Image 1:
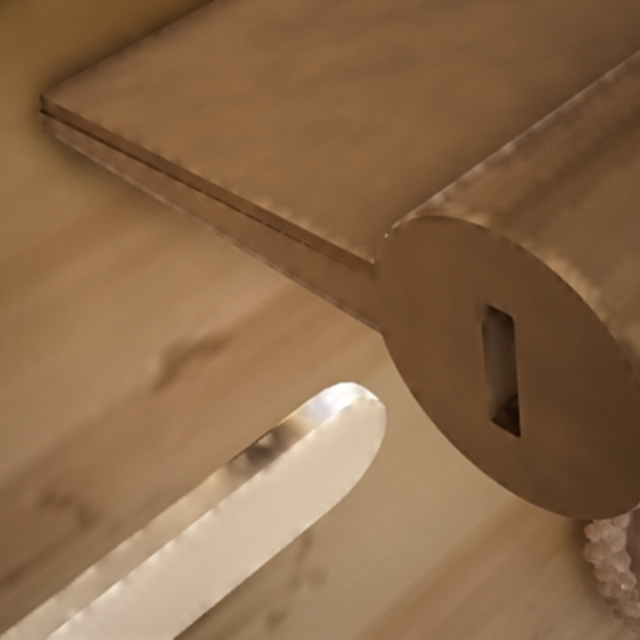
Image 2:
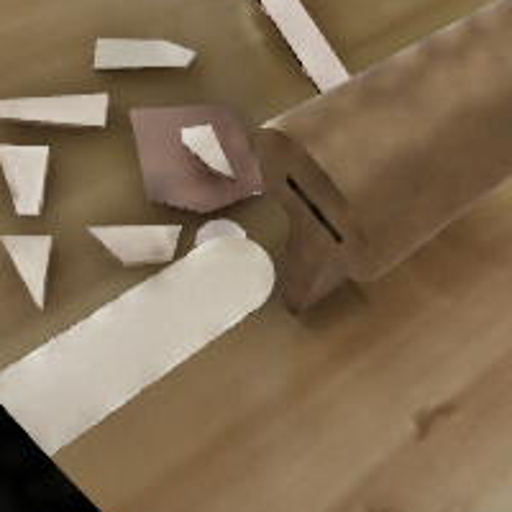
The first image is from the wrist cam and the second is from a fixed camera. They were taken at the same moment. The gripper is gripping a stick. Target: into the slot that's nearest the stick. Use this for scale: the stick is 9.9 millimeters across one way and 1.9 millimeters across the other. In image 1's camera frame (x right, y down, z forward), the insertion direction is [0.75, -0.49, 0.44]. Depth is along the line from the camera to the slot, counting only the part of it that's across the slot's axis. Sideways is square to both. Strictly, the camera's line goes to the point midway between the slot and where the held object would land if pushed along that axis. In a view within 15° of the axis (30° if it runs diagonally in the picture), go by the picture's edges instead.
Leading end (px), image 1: (377, 411)
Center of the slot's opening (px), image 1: (500, 371)
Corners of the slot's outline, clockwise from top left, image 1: (479, 299), (513, 316), (520, 439), (489, 420)
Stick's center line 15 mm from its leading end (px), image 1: (196, 554)
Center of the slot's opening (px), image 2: (314, 209)
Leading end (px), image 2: (265, 253)
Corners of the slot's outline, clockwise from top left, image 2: (287, 172), (343, 238), (340, 245), (286, 181)
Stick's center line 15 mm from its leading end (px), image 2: (155, 326)
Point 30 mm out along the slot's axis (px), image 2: (78, 361)
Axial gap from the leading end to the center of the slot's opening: 7.4 mm
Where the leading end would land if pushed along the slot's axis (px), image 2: (312, 222)
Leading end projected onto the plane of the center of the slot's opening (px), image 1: (454, 349)
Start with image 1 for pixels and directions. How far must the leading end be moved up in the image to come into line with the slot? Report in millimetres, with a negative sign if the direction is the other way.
-3.0
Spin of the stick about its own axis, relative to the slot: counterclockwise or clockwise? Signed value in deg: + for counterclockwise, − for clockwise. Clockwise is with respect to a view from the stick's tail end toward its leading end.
-10
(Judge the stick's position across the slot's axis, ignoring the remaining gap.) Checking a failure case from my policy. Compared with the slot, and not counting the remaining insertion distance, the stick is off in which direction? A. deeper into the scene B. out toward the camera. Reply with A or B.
A
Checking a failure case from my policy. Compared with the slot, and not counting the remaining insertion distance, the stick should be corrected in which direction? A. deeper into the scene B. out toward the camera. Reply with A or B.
B
